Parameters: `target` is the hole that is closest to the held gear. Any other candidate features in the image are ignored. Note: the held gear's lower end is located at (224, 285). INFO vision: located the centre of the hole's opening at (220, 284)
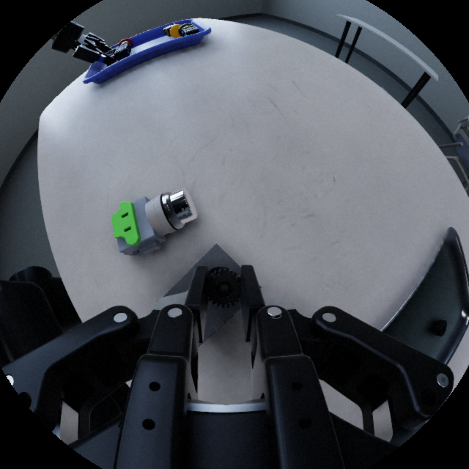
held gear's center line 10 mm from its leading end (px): (224, 288)
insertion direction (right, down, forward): [0.03, 0.20, 0.98]
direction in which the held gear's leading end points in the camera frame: [-0.05, 0.11, 0.99]
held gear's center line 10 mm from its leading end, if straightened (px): (222, 287)
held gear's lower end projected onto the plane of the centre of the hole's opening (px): (225, 285)
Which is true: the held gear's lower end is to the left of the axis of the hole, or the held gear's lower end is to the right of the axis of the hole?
right
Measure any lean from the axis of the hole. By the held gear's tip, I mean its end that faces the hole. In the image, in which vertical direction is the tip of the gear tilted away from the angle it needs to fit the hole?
Up
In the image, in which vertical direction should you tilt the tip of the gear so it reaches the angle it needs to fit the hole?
Down
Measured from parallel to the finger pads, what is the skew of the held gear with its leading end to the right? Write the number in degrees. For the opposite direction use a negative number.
0
